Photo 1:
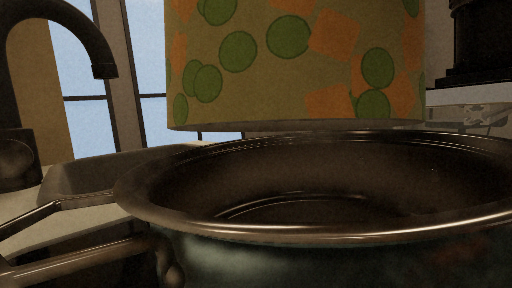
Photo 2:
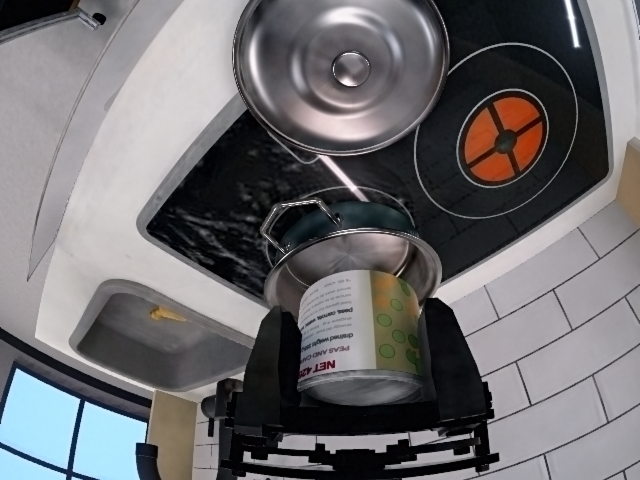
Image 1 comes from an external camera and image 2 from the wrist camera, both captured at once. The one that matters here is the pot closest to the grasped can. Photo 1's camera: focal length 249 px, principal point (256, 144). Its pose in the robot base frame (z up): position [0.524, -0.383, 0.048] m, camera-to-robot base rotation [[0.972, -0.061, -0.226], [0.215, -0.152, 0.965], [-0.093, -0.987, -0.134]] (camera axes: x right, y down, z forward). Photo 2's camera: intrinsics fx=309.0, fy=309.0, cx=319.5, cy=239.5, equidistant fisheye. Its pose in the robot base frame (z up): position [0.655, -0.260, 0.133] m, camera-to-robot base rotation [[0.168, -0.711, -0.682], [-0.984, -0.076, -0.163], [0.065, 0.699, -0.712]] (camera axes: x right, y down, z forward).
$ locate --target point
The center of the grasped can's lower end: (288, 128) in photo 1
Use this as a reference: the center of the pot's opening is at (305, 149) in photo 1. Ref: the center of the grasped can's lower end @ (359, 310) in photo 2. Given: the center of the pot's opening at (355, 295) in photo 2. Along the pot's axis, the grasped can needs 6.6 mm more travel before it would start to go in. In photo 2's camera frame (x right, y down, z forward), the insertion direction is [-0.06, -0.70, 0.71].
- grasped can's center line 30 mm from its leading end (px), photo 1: (286, 22)
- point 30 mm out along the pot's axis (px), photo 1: (298, 43)
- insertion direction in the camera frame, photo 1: [0.09, 0.99, 0.13]
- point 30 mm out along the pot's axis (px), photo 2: (363, 344)
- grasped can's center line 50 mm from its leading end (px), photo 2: (361, 395)
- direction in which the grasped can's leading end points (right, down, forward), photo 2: [0.05, -0.65, 0.76]
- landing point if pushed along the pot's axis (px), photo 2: (357, 300)
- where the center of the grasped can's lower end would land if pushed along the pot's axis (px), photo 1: (289, 151)
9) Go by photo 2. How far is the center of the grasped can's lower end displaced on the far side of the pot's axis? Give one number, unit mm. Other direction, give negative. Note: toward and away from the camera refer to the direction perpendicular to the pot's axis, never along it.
5.0
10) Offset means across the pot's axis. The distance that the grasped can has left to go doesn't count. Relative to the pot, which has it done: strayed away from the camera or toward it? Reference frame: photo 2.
away
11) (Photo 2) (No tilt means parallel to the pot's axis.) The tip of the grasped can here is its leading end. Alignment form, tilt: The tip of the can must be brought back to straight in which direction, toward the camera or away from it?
The tip must be brought back 5° toward the camera.
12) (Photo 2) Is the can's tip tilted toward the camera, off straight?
No.
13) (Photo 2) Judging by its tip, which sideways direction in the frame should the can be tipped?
Left
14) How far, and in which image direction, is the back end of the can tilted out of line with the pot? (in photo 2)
6° to the left
